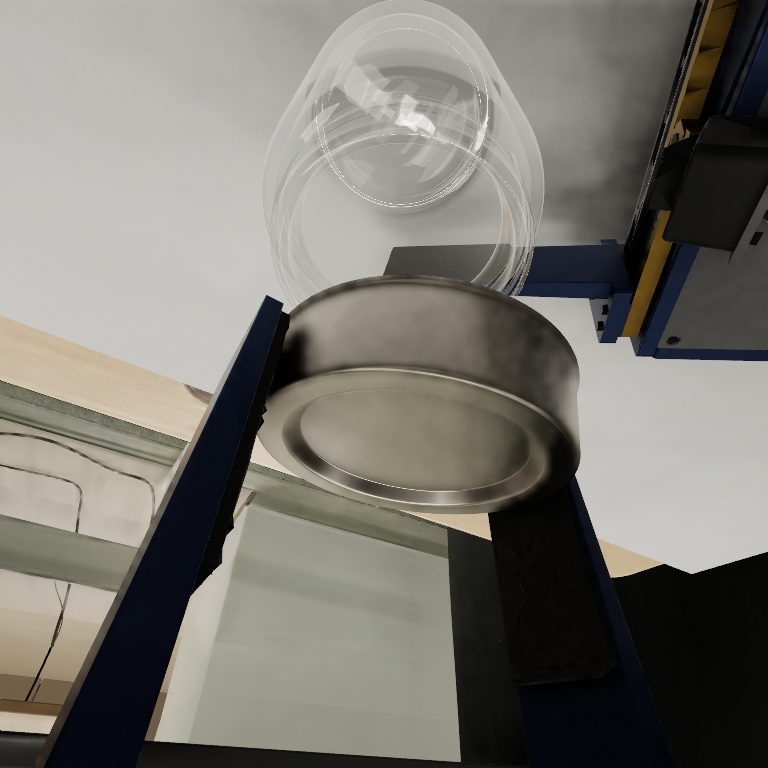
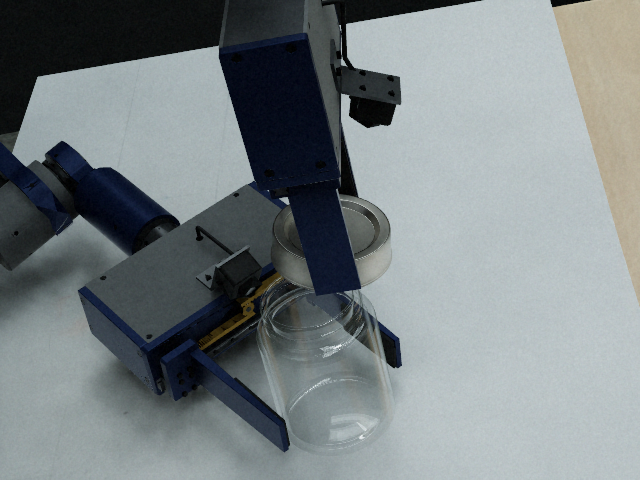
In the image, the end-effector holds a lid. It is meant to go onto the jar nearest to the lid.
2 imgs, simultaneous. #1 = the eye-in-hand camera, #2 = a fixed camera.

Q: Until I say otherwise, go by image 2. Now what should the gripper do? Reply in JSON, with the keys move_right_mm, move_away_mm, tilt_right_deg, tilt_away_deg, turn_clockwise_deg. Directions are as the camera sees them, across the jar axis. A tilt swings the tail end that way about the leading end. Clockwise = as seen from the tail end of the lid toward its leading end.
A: {"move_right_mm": -19.5, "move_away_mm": -14.5, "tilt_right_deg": -11, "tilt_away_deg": 3, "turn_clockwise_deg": 0}
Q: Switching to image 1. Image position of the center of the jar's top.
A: [399, 268]
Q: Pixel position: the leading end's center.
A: [418, 386]
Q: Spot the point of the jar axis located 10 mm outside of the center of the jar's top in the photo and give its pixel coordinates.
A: [399, 293]
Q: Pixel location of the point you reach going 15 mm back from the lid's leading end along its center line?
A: [412, 439]
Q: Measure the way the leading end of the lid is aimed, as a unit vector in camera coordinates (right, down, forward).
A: [0.15, -0.82, 0.55]
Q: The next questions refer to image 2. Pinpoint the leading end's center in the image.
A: [331, 254]
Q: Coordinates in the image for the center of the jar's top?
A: [308, 296]
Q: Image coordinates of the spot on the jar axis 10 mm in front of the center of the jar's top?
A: [305, 283]
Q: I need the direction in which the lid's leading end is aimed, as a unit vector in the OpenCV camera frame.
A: [0.00, 0.79, 0.61]
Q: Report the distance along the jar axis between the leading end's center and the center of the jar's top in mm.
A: 15.7 mm
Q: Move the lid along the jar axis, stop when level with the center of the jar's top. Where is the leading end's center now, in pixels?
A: [336, 274]
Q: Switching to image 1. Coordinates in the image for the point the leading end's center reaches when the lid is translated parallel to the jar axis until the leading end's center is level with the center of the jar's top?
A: [417, 344]
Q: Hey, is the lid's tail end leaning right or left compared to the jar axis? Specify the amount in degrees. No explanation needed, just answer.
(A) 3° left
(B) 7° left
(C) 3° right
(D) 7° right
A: B
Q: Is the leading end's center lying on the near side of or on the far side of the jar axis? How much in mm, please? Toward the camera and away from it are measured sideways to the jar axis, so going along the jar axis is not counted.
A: 23.9 mm to the far side
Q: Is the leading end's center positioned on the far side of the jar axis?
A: Yes
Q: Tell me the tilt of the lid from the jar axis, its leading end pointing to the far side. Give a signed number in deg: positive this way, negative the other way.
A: -9
